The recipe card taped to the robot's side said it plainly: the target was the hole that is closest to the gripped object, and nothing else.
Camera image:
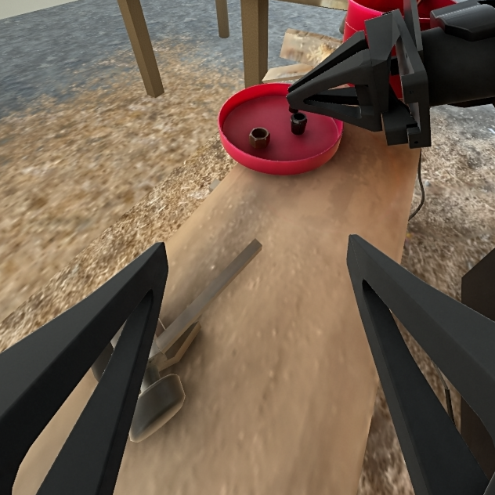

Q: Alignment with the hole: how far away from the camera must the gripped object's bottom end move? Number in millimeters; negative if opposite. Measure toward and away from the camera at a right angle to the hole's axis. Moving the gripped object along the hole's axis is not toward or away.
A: -5.8

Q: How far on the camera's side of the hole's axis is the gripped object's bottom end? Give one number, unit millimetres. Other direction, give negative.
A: -5.8

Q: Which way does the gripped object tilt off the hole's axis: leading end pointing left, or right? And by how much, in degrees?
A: Hard to tell from this view: somewhere between 16° left and 14° right. A closer look or another angle would help.

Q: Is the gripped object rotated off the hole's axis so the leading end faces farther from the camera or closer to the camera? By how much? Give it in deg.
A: Hard to tell from this view: somewhere between 3° closer and 26° farther. A closer look or another angle would help.
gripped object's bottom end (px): (293, 110)
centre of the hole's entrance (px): (299, 116)
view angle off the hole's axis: 52°
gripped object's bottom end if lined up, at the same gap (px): (299, 114)
